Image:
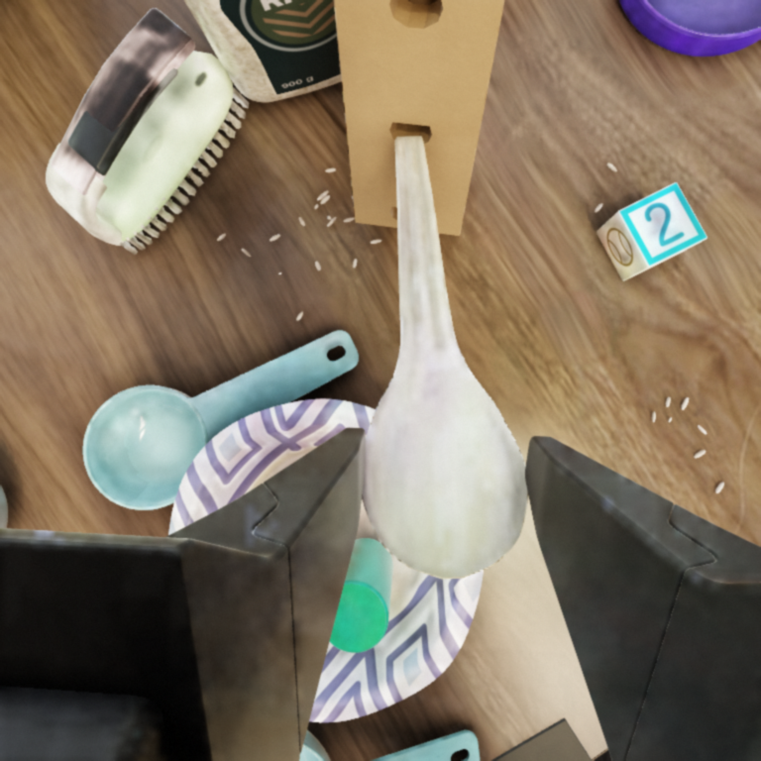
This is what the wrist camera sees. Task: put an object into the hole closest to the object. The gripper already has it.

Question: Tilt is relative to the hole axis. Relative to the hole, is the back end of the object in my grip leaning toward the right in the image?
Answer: Yes

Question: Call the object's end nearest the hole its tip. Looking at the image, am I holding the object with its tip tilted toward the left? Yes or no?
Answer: Yes

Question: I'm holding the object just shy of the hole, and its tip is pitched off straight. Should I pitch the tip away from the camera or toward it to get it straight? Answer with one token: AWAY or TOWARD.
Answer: TOWARD

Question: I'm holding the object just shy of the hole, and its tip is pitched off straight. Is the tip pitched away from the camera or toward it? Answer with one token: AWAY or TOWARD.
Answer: AWAY
